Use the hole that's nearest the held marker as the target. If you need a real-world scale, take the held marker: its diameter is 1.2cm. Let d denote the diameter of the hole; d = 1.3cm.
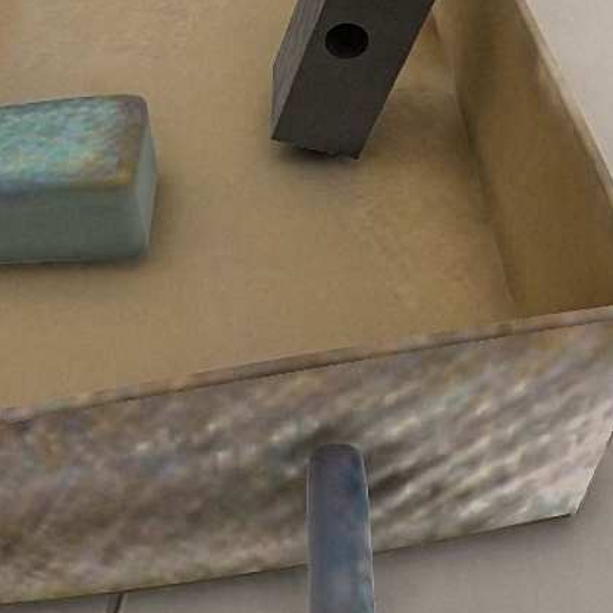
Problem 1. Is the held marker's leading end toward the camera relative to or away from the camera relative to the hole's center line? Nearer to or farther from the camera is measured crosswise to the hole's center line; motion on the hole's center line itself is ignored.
away
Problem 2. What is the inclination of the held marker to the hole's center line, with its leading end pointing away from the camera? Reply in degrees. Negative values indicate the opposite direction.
0.4
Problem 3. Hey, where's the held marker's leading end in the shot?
(335, 454)
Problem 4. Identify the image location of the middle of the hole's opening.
(346, 41)
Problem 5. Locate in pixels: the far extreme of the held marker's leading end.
(336, 468)
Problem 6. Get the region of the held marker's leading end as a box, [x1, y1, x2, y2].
[308, 439, 362, 468]
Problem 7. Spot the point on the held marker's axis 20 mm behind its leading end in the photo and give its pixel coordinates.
(339, 543)
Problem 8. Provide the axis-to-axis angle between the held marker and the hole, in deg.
0.4
